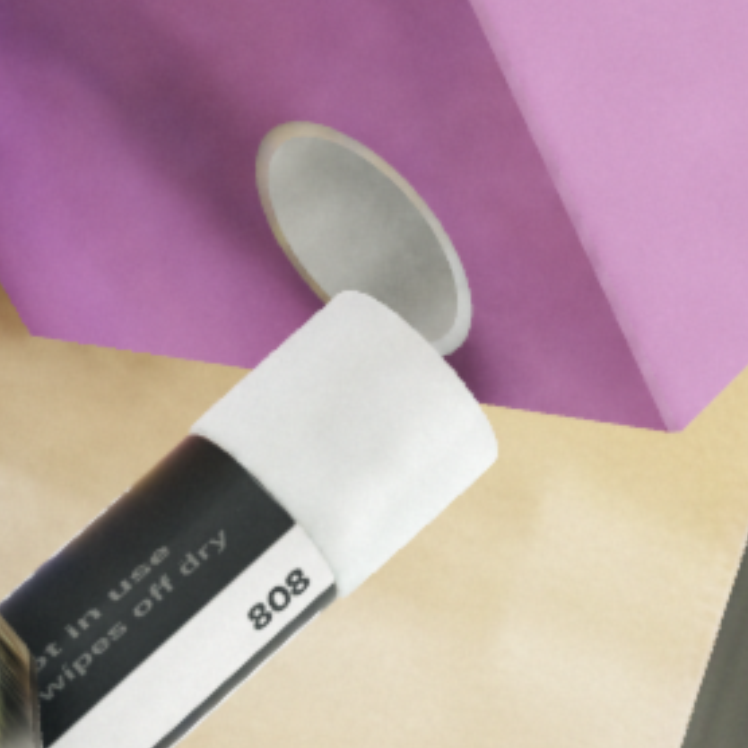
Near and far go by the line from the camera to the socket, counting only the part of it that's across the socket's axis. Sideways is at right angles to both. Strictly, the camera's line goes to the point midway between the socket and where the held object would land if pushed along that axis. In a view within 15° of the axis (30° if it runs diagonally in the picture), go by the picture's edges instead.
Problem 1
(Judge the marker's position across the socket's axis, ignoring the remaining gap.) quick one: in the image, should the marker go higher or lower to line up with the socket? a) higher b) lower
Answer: a

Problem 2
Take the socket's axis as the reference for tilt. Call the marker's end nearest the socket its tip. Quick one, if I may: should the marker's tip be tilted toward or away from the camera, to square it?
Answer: Away

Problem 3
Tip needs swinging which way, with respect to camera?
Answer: Away from the camera.
